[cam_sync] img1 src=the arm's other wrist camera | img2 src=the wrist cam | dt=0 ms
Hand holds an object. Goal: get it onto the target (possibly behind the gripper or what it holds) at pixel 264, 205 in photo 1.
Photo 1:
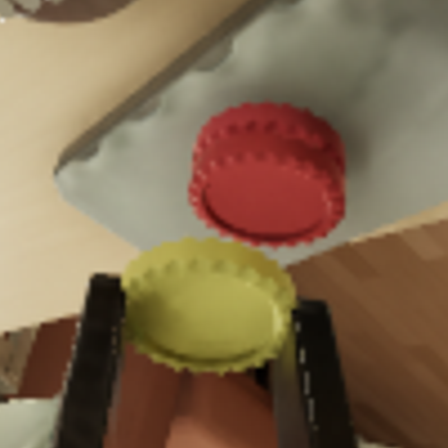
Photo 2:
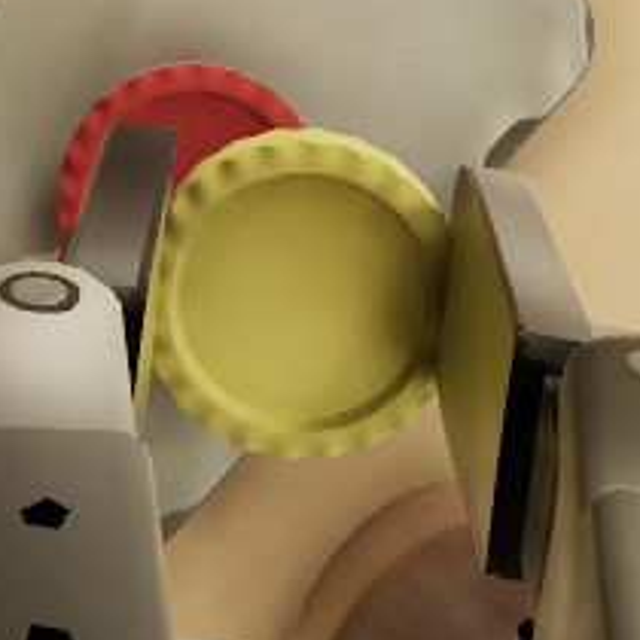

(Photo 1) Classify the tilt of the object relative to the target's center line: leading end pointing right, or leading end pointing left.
Left

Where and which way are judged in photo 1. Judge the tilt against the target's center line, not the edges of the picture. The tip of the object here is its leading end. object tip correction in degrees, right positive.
6

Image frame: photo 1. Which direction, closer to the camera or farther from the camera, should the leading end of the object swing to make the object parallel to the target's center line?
Closer

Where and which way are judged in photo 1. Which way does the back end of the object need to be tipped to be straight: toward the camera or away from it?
The back end needs to be tipped away from the camera.

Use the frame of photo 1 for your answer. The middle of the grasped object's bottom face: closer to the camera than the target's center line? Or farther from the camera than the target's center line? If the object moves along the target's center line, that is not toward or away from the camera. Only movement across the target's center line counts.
Closer
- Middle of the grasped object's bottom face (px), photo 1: [205, 295]
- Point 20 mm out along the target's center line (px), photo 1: [256, 290]
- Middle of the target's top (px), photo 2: [193, 201]
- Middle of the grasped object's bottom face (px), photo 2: [300, 282]
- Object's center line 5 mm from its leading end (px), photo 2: [302, 300]
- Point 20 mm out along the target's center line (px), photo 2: [208, 230]
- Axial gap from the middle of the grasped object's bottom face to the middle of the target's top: 25 mm
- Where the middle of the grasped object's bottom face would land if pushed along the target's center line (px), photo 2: [268, 238]
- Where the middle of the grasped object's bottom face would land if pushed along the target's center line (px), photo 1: [221, 188]

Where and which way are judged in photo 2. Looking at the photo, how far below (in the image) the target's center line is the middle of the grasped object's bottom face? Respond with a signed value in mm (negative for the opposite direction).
4

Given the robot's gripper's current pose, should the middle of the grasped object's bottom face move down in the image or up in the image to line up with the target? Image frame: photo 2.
Up
